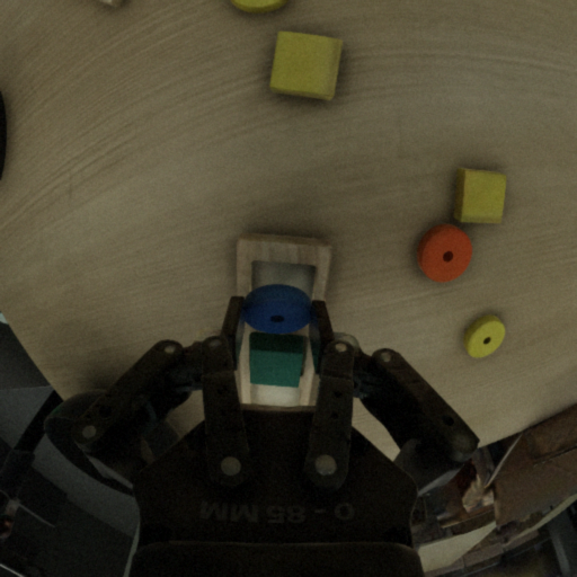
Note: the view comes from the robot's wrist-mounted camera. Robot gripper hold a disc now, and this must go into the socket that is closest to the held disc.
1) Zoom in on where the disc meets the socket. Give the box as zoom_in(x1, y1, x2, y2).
zoom_in(240, 250, 360, 370)
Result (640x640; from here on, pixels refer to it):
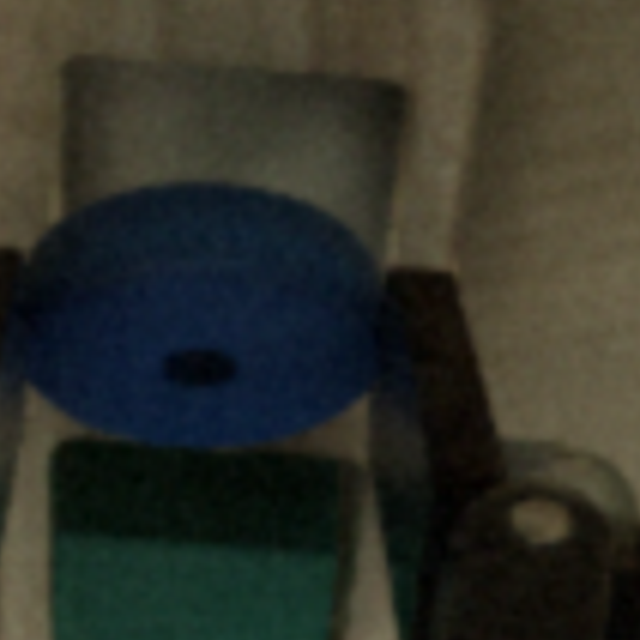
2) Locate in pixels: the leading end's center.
(201, 283)
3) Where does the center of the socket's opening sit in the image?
(223, 227)
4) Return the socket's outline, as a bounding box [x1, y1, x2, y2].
[47, 52, 420, 383]
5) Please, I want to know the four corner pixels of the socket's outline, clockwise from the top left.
(48, 52), (420, 81), (381, 383), (47, 357)
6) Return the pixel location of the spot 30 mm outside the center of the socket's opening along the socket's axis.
(205, 381)
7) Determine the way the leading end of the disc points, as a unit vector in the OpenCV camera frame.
[-0.01, -0.81, 0.59]
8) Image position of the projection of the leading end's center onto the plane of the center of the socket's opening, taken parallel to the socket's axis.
(209, 224)
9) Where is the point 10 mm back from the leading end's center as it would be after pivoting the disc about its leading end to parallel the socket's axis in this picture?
(194, 335)
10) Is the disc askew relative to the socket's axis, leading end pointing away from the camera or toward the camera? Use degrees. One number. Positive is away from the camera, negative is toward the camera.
-25
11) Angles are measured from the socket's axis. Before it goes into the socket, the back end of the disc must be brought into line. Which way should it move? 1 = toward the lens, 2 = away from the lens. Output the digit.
1
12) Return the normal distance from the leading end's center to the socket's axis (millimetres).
1.6 mm
